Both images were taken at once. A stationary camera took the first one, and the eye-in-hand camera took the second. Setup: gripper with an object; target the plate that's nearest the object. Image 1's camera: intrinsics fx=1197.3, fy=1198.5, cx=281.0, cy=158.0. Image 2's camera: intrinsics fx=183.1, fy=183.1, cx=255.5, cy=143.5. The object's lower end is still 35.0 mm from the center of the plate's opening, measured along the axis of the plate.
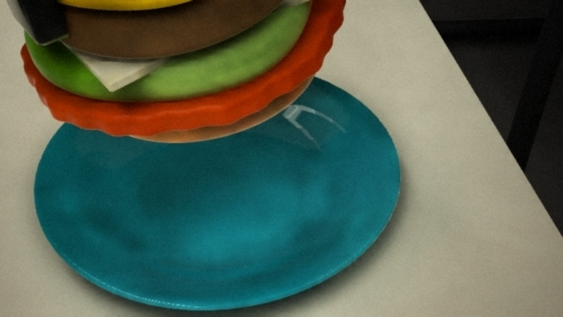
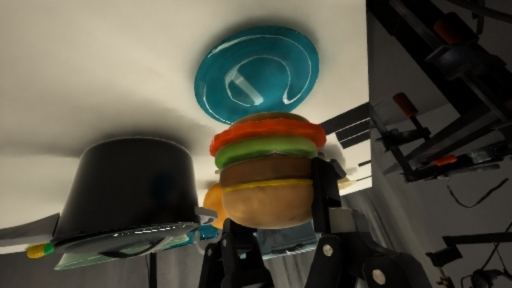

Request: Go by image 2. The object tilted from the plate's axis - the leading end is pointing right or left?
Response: Right

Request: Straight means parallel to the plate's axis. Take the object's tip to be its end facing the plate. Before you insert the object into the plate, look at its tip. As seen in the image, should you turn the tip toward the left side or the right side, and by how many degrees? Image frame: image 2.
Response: The left side, 10 degrees

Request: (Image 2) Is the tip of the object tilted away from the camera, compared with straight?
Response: No

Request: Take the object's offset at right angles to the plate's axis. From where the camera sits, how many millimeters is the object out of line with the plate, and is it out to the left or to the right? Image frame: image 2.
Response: 1 mm, to the left

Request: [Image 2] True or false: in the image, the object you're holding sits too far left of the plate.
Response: True

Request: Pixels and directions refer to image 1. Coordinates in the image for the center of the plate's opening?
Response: [213, 174]

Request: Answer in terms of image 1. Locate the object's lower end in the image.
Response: [204, 67]

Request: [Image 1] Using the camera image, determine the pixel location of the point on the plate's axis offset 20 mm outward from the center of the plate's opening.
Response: [211, 114]

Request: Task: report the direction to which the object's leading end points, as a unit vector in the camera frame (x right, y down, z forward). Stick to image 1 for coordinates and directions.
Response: [0.18, 0.73, 0.66]

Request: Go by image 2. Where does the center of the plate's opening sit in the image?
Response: [258, 93]

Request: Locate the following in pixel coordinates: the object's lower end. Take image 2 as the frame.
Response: [268, 130]

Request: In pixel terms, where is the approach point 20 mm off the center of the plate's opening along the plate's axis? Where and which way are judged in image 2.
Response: [264, 112]

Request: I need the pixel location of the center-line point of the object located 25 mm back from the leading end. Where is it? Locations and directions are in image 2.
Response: [272, 163]

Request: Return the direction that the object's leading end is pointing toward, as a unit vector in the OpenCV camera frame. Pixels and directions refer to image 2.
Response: [-0.07, -0.94, 0.33]

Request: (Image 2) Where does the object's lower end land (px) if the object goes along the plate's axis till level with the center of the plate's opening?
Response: [257, 94]

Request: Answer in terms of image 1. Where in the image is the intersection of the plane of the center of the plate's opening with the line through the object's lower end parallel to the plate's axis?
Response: [209, 177]

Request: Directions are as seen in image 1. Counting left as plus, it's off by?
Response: 1 mm

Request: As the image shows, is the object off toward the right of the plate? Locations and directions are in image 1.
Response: No

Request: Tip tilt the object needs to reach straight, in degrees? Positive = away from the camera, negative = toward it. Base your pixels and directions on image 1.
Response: -3°

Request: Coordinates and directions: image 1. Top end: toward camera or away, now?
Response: toward
